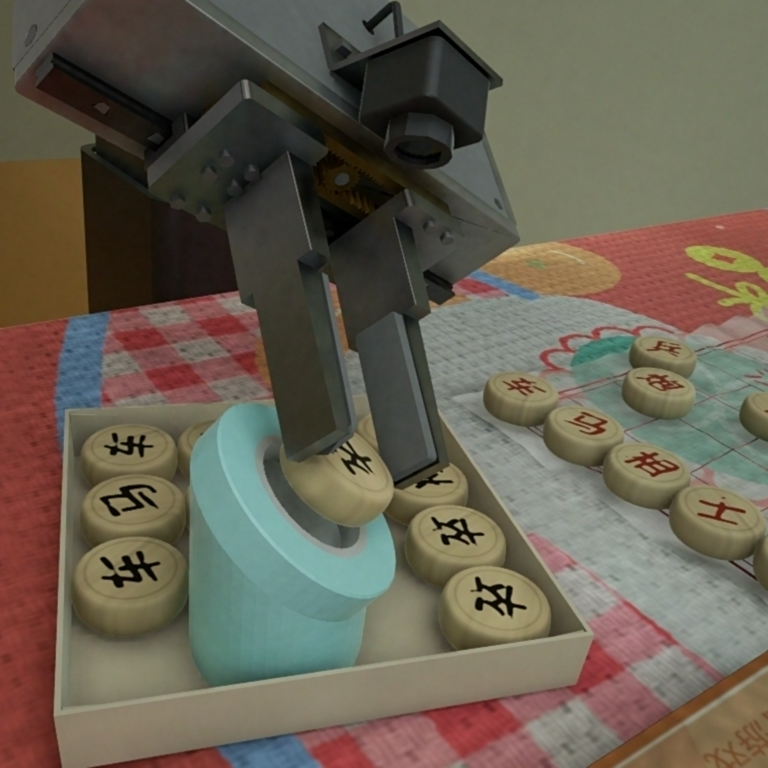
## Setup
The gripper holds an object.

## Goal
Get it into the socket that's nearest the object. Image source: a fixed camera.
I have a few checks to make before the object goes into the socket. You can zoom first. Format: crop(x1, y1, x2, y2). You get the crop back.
crop(240, 400, 460, 620)
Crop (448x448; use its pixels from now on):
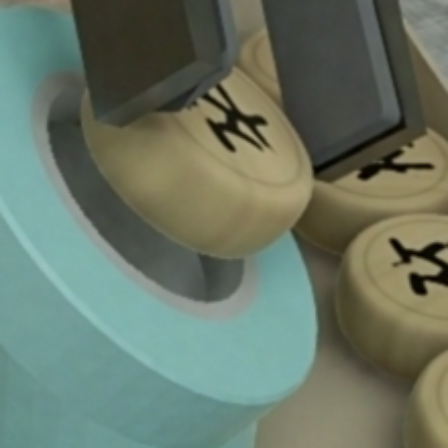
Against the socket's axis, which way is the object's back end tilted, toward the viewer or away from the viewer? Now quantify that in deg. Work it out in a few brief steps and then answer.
Leading end at (168, 176)
10 mm back along its center line: (221, 118)
If it were straight, that would be at (227, 124)
The difference has a component of 0.5 px toward the viewer
At about 3.48 px/mm, that's 0.5 / 3.48 = 0.1 mm
Its back end leans asin(0.1 / 10) = 1° that way, so its leading end points away from the viewer
=> Toward, 1 degree
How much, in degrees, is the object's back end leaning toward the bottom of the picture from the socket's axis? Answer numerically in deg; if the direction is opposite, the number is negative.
-6
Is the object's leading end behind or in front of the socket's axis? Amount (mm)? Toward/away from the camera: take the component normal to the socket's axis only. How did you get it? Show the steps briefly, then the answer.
Leading end at (168, 176), socket at (148, 191)
Gap along the axis ≈ 1.5 mm
Pushed straight in, it lands at (159, 184)
Its miss has a component of 12.8 px away from the viewer
Scale that way ≈ 3.9 px/mm
Offset = 12.8 / 3.9 = 3.3 mm
=> Behind, 3.3 mm
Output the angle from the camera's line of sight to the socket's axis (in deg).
63 degrees
